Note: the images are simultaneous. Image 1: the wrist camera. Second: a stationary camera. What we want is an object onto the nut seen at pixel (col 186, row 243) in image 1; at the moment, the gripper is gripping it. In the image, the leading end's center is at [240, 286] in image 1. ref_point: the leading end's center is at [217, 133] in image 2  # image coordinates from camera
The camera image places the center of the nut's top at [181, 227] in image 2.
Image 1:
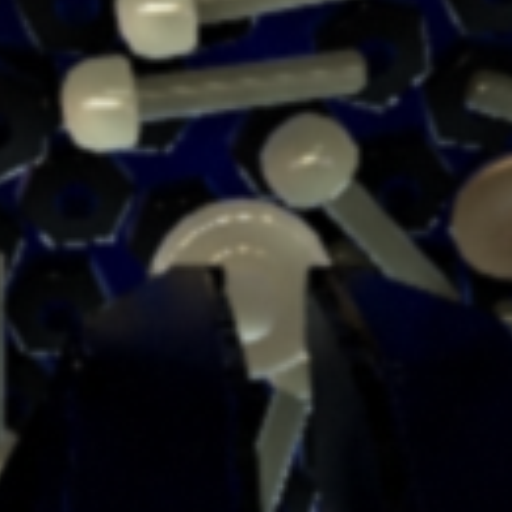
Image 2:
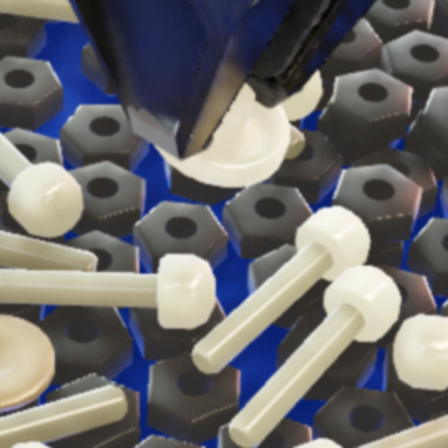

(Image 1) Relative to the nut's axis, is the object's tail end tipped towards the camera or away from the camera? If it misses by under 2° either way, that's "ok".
Towards

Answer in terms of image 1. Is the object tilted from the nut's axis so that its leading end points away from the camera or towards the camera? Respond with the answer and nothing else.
Away

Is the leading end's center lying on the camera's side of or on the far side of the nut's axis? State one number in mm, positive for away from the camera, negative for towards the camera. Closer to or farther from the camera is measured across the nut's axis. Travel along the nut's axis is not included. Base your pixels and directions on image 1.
-5

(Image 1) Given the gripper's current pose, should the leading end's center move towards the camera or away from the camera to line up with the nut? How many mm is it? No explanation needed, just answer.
Away, 5 mm
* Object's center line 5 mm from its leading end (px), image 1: [246, 312]
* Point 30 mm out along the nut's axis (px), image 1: [238, 492]
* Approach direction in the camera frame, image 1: [-0.04, -0.53, 0.85]
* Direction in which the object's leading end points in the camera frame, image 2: [-0.29, 0.59, 0.76]
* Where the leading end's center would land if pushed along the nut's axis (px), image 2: [207, 266]
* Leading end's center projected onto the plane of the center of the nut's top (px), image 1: [213, 179]
